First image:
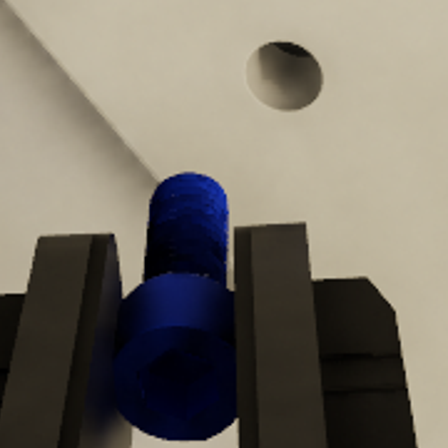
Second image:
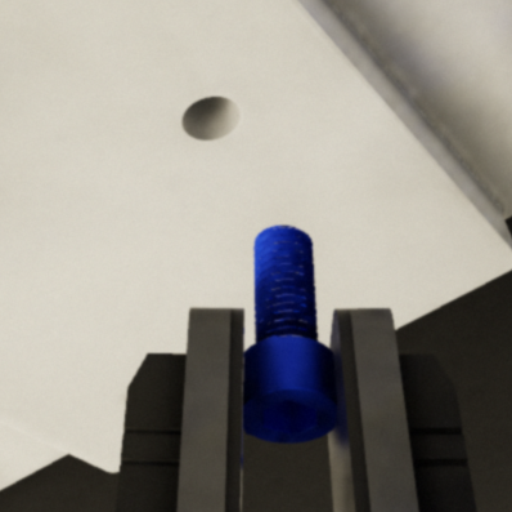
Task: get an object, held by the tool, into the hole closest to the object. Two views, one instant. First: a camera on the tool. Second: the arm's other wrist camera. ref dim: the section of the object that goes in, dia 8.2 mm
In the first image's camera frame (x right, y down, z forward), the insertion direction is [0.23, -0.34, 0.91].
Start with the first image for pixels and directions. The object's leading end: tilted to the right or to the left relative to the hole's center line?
Left
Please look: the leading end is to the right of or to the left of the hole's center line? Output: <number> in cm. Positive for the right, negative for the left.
-0.51
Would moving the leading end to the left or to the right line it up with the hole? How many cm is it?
Right, 0.51 cm
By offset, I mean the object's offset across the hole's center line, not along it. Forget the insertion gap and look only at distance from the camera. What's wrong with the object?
Too far from the camera.
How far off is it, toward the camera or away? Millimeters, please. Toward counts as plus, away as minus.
-2.9 mm
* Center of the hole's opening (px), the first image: (283, 77)
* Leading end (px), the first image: (189, 205)
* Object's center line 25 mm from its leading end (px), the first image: (180, 360)
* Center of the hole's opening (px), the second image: (211, 119)
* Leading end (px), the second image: (283, 242)
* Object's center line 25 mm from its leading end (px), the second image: (288, 394)
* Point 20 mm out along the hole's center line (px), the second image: (233, 216)
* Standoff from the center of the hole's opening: 2.69 cm
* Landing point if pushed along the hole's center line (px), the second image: (248, 110)
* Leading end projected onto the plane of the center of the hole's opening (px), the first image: (235, 82)
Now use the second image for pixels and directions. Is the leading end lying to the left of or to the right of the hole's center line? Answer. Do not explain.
Right
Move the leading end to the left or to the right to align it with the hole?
Left
